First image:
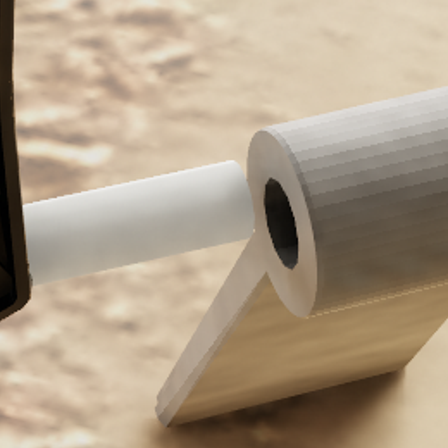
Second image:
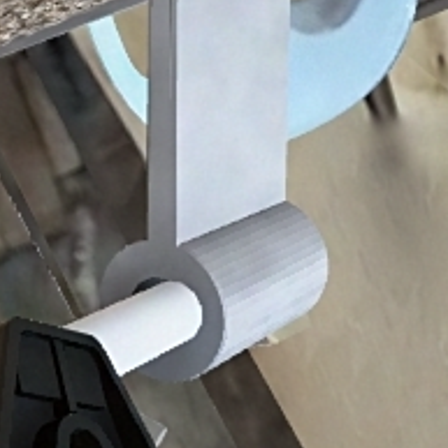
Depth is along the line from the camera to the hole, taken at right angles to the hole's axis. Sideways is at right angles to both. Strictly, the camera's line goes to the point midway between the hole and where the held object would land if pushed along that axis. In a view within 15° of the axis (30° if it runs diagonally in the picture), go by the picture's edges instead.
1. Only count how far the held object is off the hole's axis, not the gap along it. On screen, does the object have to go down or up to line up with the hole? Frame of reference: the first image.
Down

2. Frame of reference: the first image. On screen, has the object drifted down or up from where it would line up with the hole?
Up

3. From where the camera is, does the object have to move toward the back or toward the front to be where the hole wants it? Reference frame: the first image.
front
